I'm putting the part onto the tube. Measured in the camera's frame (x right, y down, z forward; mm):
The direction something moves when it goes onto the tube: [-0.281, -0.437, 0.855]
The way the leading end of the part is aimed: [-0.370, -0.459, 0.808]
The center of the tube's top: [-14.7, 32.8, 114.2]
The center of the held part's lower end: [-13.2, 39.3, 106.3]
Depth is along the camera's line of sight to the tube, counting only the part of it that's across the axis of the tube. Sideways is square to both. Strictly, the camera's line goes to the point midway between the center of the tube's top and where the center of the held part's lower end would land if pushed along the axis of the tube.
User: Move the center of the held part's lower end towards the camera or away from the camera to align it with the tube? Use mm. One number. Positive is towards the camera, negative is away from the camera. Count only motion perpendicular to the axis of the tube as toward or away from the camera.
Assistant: 2.0
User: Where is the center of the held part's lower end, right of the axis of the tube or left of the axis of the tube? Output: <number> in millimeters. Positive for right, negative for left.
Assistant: -1.6
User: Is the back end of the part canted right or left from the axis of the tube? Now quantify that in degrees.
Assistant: Right, 5°
